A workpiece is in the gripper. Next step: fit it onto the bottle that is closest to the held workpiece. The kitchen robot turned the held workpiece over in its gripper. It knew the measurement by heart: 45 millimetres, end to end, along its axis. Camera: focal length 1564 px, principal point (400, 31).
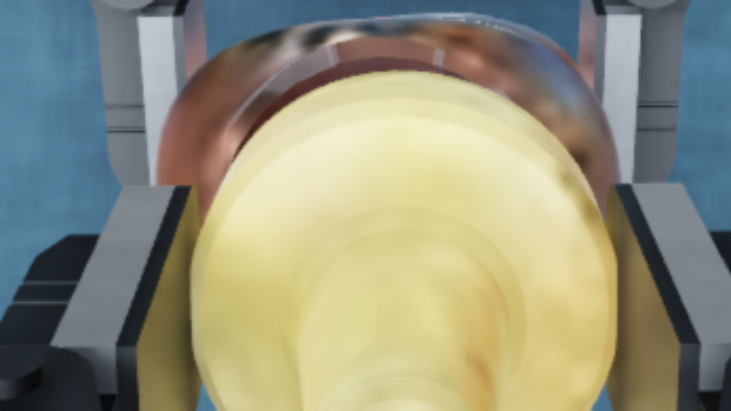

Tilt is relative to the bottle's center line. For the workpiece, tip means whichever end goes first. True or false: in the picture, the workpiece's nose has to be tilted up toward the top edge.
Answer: False

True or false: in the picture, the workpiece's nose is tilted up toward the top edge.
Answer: True

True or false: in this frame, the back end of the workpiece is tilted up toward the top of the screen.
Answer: False

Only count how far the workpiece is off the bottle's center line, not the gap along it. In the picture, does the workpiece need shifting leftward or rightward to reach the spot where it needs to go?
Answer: It needs shifting leftward.

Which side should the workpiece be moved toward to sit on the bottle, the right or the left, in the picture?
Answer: left

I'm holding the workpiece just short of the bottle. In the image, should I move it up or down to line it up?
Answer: up

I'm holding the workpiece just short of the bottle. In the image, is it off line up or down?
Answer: down
